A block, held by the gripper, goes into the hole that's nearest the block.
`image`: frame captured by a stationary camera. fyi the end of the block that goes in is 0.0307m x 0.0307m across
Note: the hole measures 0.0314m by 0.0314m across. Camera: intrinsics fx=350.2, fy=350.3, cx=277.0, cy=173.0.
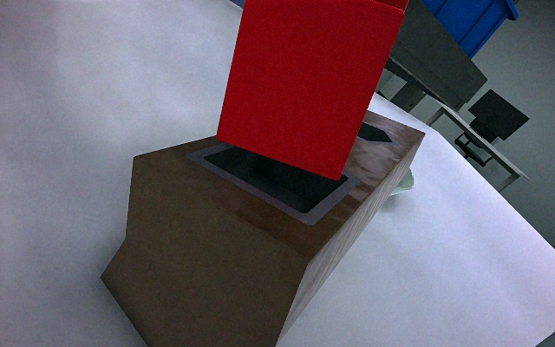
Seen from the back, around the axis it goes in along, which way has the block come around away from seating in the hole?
Counterclockwise
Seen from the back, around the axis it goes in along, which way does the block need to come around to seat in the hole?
Clockwise
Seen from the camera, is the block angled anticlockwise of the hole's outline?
Yes
